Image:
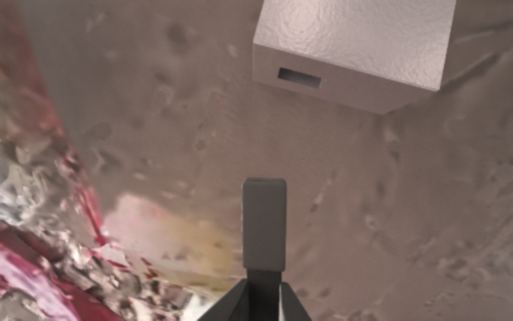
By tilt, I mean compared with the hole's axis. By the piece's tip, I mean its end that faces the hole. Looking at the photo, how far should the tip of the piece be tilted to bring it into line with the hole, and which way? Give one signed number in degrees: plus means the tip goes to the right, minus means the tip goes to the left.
14°
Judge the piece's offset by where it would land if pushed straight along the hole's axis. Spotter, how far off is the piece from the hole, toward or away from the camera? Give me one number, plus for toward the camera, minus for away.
-1.4 mm
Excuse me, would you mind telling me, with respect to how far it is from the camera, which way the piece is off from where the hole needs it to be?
Too far from the camera
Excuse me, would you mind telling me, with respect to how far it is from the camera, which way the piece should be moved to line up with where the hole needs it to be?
Nearer the camera
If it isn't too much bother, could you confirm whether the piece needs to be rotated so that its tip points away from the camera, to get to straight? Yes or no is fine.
Yes
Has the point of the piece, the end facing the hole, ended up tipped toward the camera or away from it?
Toward the camera
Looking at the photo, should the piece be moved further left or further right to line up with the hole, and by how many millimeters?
Further right, 3.3 mm
